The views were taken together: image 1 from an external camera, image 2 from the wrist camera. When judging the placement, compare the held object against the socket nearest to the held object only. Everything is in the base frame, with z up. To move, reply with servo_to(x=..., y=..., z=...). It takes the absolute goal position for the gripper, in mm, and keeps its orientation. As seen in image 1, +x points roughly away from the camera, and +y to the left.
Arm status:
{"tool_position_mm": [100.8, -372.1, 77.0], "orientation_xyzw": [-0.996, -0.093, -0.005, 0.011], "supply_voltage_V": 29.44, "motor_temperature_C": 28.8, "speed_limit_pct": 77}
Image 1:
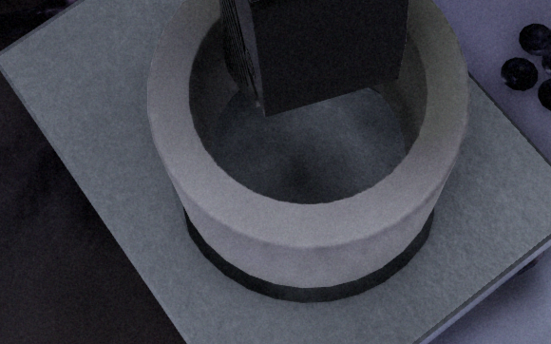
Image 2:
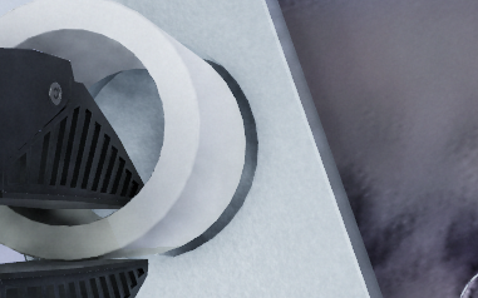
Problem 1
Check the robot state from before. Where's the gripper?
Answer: [100.8, -372.1, 77.0]
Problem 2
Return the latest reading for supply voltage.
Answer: 29.44 V
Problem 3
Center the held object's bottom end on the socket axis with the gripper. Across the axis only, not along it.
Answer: servo_to(x=100.6, y=-372.2, z=77.0)
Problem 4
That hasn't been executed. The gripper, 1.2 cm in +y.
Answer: servo_to(x=100.8, y=-360.1, z=77.0)
